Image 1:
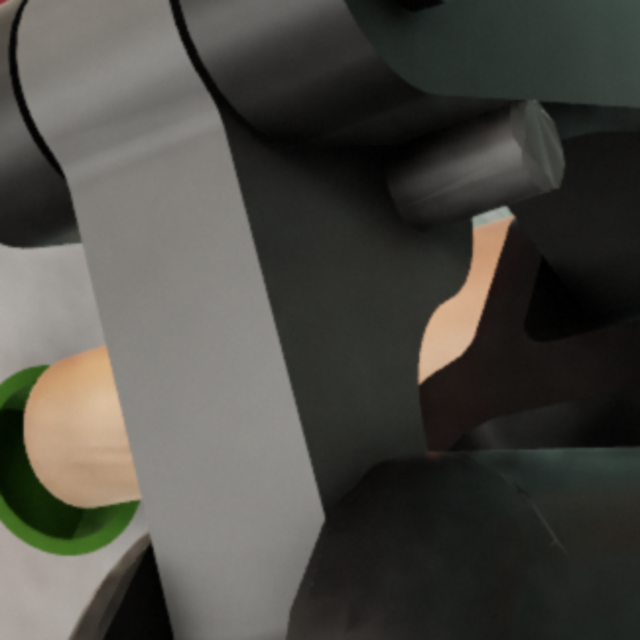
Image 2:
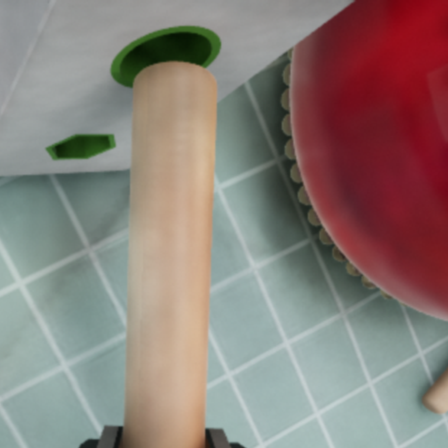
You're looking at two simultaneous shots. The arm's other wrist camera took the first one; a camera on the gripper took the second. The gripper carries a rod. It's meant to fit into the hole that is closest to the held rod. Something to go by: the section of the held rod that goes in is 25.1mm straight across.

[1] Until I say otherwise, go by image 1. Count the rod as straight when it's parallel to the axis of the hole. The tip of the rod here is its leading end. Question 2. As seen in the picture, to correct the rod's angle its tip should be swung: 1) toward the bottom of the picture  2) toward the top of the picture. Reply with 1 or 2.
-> 1
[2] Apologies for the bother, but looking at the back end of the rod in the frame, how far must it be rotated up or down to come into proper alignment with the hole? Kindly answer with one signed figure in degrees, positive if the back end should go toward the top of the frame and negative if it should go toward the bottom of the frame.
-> +12°
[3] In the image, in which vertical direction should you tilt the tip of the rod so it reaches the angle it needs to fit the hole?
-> Down
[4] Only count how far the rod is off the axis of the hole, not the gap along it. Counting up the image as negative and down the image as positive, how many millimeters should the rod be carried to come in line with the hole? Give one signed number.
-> +2 mm
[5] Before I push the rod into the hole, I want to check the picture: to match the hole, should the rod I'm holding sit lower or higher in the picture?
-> lower
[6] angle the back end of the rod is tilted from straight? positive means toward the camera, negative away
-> -5°
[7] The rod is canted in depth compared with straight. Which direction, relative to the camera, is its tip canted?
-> Toward the camera
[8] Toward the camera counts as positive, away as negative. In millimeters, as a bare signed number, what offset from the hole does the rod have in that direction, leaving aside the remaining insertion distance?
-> -1
